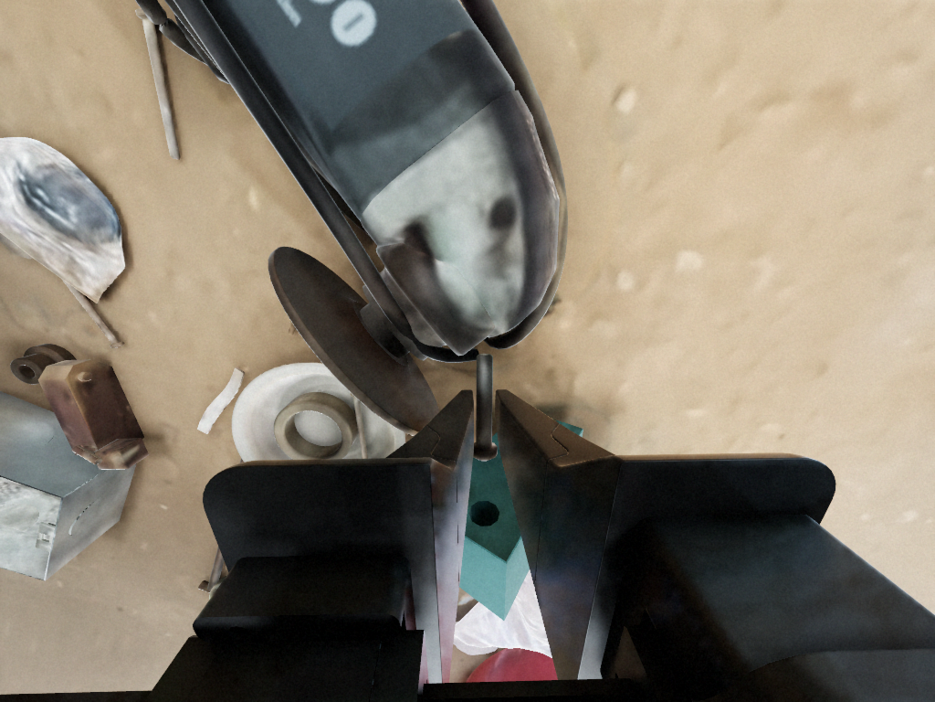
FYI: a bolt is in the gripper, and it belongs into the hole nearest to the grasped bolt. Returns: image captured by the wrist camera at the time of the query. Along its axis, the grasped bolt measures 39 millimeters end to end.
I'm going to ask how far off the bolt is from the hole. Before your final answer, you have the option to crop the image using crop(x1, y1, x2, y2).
crop(370, 320, 610, 560)
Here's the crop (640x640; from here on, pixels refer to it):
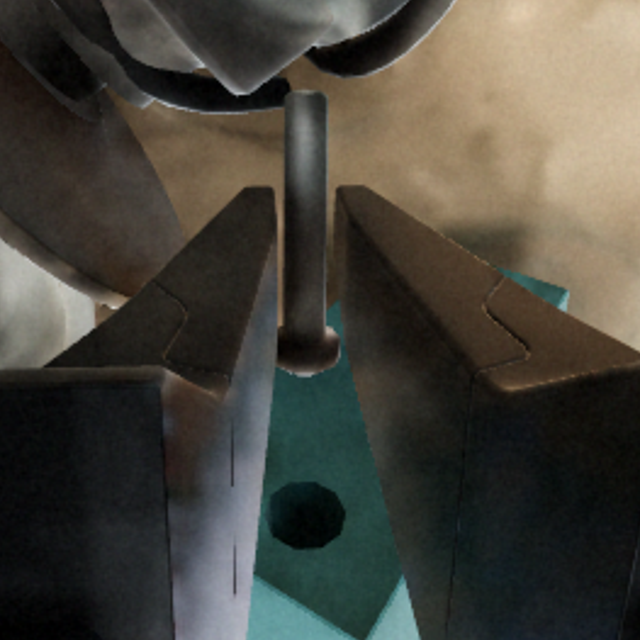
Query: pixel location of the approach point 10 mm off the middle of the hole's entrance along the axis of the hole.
(305, 465)
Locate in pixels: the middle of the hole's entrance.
(304, 513)
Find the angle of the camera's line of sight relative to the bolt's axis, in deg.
63°
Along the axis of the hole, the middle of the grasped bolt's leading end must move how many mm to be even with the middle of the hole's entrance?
32 mm
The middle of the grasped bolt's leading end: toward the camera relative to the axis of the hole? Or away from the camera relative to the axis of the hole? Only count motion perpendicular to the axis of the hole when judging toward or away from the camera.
toward
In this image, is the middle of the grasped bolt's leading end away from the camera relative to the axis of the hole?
no
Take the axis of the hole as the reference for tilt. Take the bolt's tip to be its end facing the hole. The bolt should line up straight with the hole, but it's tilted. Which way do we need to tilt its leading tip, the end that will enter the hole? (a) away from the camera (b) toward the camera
a
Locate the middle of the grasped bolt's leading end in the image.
(304, 365)
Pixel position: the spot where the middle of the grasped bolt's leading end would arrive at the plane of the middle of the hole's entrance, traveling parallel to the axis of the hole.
(303, 534)
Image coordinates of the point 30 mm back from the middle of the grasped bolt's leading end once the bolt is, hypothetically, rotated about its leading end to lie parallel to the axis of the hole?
(305, 173)
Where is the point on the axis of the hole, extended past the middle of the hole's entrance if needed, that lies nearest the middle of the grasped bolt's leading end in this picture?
(305, 347)
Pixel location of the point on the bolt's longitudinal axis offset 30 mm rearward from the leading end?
(306, 157)
